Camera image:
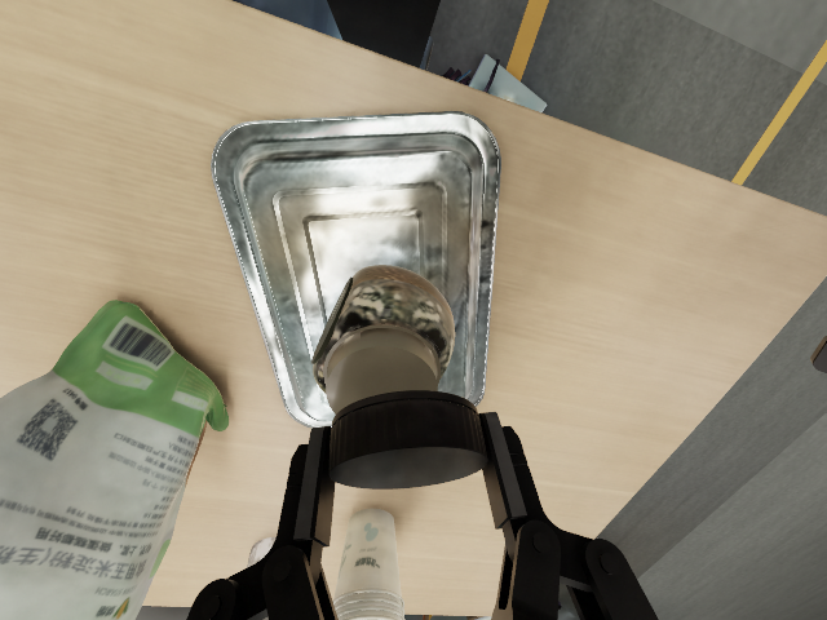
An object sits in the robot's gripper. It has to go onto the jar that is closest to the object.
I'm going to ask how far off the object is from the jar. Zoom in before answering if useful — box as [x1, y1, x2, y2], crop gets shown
[280, 270, 530, 520]
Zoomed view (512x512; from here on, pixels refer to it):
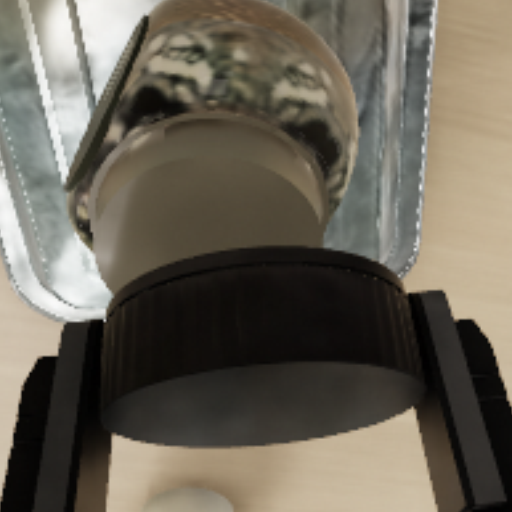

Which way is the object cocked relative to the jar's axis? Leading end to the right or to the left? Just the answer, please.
left

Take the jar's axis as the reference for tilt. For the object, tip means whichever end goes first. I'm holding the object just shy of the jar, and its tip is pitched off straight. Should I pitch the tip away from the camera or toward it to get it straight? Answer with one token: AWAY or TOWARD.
AWAY

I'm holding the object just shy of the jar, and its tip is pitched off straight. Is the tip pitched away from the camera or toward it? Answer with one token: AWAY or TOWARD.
TOWARD

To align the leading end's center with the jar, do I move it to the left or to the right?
left

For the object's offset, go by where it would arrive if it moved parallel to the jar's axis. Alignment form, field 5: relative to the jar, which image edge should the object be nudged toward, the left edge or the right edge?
Left edge

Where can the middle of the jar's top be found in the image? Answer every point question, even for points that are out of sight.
(209, 251)

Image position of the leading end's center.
(257, 312)

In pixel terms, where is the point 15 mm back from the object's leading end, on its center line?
(262, 387)

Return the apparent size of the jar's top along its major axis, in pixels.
231 px

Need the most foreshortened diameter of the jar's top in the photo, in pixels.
177 px

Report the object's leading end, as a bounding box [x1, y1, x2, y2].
[105, 245, 405, 359]

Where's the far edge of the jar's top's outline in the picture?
(212, 333)

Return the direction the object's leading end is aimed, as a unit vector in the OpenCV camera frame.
[-0.08, -0.75, 0.65]

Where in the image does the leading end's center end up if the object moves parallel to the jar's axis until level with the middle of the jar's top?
(254, 250)

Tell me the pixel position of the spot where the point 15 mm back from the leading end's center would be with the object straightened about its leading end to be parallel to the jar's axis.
(261, 372)

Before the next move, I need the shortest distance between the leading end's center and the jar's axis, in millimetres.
11 mm
